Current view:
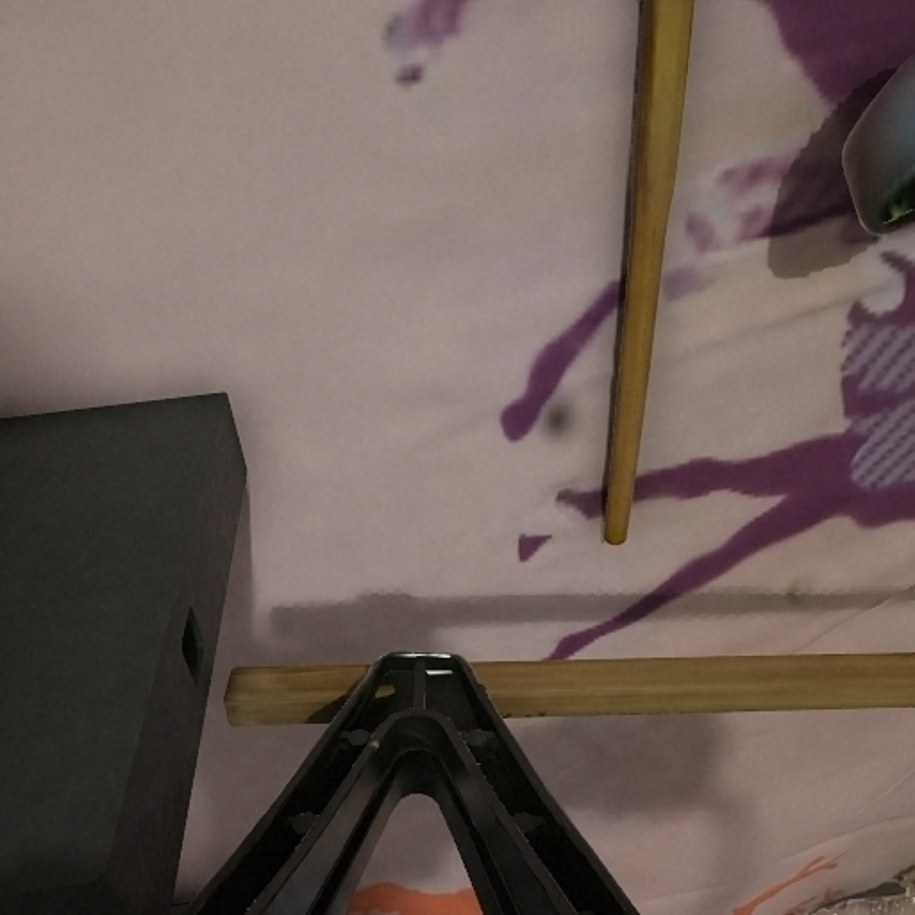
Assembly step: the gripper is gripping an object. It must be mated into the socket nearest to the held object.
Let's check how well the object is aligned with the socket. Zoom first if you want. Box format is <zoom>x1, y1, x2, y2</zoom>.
<zoom>60, 530, 370, 840</zoom>
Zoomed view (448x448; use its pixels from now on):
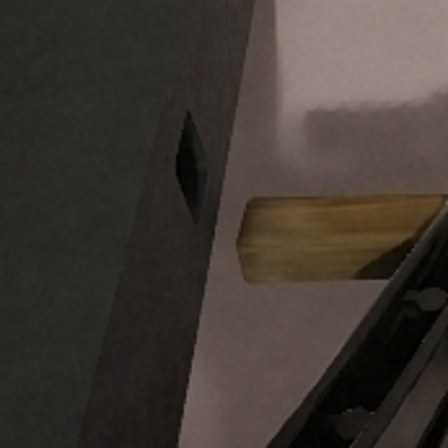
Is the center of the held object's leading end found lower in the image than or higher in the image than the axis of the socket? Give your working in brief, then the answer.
Leading end at (243, 240), socket at (192, 167)
Gap along the axis ≈ 2.2 mm
Pushed straight in, it lands at (222, 243)
Its miss has a component of 80.3 px down in the image
Scale that way ≈ 10.24 px/mm
Offset = 80.3 / 10.24 = 7.8 mm
Final answer: Lower
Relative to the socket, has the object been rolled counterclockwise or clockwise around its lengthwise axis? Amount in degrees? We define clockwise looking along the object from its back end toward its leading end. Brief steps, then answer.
Across its leading end, its midline runs from (237, 266) to (249, 215)
Matched to the socket, that would run from (237, 266) to (249, 215)
So it's rolled about 0°
Final answer: 0°
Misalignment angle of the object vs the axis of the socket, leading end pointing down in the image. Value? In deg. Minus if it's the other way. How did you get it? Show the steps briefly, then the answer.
Leading end at (243, 240)
10 mm back along its center line: (340, 238)
If it were straight, that would be at (340, 225)
The difference has a component of 12.5 px down in the image
At about 9.92 px/mm, that's 12.5 / 9.92 = 1.3 mm
Its back end leans asin(1.3 / 10) = 7° that way, so its leading end points up in the image
Final answer: -7
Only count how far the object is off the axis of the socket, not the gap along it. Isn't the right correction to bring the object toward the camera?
Yes
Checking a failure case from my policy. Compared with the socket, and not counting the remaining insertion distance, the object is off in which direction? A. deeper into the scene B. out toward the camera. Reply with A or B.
A
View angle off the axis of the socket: 74°
